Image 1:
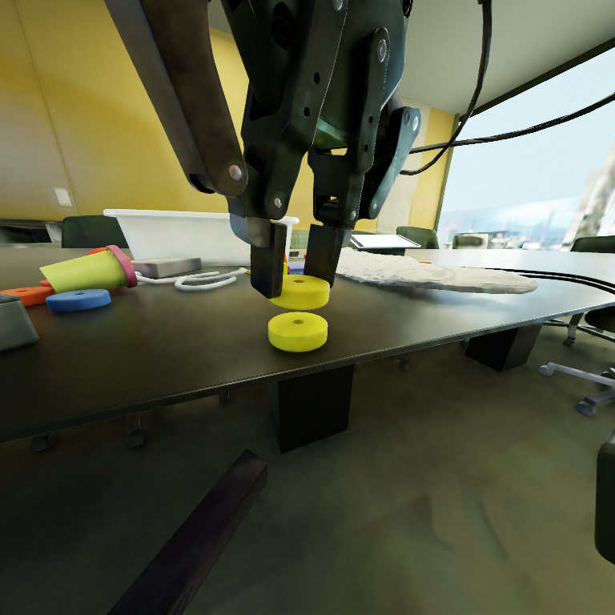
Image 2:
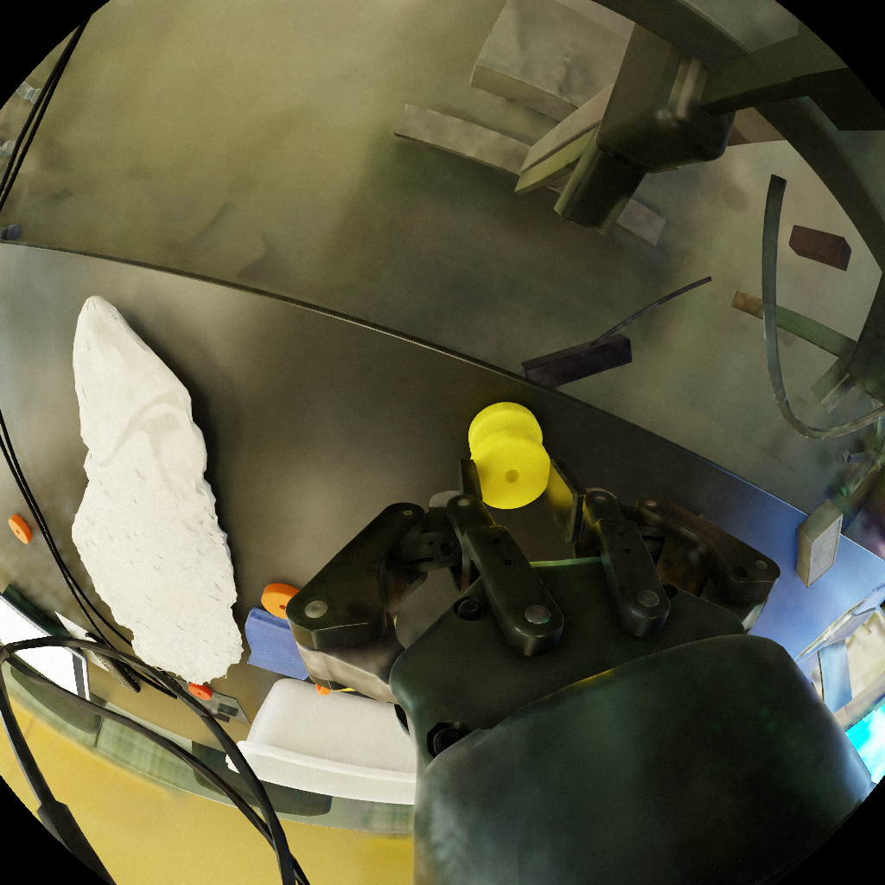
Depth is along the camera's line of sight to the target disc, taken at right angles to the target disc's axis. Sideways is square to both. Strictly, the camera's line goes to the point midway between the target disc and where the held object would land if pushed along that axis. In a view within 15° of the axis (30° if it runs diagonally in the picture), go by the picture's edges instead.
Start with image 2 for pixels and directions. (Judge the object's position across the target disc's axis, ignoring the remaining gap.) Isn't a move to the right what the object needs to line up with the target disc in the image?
Yes
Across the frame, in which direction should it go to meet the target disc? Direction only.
right
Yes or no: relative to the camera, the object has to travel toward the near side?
Yes
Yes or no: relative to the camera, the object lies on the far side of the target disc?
Yes
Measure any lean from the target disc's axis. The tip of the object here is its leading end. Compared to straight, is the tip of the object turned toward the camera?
No
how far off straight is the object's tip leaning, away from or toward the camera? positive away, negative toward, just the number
+4°
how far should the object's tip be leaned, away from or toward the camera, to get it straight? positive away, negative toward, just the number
-4°
